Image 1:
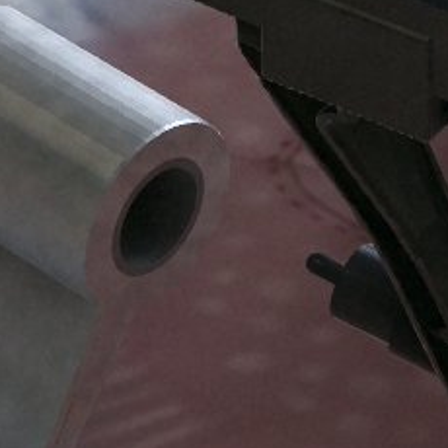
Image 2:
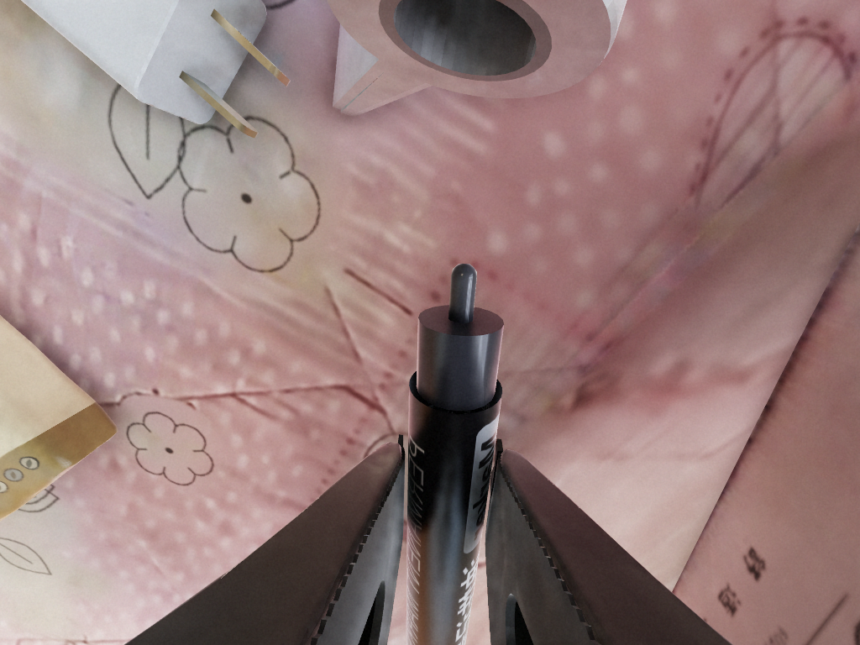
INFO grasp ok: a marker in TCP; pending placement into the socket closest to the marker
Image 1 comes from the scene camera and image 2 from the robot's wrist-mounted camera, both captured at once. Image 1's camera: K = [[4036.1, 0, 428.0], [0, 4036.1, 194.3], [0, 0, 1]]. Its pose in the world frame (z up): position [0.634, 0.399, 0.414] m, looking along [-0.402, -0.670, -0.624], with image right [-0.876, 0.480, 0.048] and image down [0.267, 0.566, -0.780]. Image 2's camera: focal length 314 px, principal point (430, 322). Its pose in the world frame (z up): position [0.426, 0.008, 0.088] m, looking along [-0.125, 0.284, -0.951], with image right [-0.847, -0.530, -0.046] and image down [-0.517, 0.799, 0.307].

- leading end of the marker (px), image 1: (307, 258)
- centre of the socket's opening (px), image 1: (158, 217)
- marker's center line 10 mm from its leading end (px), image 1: (366, 288)
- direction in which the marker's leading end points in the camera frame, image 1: [-0.85, -0.41, 0.34]
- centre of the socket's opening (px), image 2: (464, 40)
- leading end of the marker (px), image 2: (464, 263)
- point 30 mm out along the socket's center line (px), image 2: (414, 295)
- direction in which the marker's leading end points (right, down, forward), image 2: [0.04, -0.93, -0.37]
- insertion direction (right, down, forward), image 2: [0.20, -0.93, -0.31]
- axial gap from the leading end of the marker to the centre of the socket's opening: 23.8 mm
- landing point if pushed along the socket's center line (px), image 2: (518, 38)
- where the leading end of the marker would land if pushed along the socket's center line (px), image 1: (185, 185)
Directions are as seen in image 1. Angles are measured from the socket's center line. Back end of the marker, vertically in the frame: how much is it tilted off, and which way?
4.3°, up
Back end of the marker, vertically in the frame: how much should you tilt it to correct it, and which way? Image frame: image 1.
4.3°, down
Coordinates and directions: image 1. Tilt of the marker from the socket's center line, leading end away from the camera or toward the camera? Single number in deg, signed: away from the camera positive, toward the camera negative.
-9.1
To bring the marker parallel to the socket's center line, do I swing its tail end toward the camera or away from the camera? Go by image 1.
toward
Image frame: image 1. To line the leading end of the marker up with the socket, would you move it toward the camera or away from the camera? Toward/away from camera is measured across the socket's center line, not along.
toward
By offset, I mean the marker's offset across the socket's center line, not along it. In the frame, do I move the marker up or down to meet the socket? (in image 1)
down
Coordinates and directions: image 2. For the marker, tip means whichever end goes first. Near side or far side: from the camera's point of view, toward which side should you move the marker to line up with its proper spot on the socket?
Far side
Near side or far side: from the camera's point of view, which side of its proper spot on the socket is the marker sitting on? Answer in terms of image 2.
Near side
